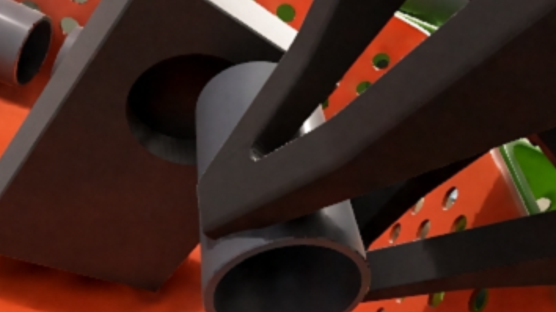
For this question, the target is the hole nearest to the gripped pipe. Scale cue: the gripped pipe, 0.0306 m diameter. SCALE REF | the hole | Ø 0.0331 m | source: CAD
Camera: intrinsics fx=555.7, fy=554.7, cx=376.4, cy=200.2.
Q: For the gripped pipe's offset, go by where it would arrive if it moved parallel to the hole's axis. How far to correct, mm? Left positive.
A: 14.6 mm
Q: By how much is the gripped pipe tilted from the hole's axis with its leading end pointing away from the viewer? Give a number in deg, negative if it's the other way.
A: -1
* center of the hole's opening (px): (197, 113)
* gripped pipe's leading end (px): (259, 115)
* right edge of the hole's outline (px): (263, 100)
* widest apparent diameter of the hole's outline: 138 px
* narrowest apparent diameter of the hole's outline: 111 px
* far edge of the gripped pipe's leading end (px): (269, 160)
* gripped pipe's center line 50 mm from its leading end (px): (286, 271)
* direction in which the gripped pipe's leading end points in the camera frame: [-0.24, -0.70, 0.68]
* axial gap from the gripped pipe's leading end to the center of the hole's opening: 5.9 mm
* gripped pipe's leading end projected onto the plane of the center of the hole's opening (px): (255, 102)
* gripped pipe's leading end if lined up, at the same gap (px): (200, 127)
